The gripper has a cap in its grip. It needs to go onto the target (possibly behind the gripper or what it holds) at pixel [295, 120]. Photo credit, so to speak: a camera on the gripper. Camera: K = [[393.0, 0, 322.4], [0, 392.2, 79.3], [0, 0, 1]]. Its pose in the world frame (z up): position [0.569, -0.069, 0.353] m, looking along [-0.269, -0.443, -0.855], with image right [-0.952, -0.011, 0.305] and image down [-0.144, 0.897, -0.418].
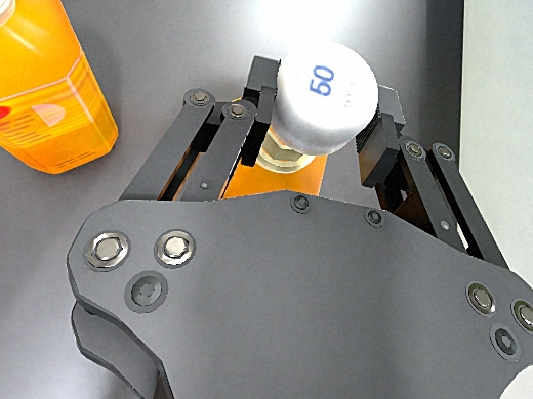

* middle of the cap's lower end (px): [312, 110]
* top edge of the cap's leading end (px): [312, 68]
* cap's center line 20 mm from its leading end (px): [330, 84]
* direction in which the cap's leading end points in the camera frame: [-0.30, 0.44, 0.85]
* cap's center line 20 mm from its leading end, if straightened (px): [331, 86]
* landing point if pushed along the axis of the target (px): [294, 133]
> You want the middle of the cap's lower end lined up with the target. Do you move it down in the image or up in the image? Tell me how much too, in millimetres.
up, 5.5 mm
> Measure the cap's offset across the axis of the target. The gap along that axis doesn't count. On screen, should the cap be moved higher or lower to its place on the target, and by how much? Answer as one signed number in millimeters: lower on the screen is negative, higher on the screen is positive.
+5.5 mm
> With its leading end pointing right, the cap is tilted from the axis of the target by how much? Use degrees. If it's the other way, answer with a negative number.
1
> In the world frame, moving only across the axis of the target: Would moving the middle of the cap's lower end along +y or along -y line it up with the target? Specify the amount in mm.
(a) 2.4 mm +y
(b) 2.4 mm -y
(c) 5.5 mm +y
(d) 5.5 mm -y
d
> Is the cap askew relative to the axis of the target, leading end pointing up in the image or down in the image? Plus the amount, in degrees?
down, 1°
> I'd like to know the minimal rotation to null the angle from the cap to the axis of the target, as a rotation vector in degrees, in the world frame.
[-1, -1, 0]
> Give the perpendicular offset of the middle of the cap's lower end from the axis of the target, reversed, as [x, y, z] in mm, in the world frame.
[-0.4, -5.5, 0.0]
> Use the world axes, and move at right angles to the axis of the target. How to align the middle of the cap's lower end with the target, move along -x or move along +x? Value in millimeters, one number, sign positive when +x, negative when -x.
-0.4
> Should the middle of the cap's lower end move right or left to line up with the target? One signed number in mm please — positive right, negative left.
0.5
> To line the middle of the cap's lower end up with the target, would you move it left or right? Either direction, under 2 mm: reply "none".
none
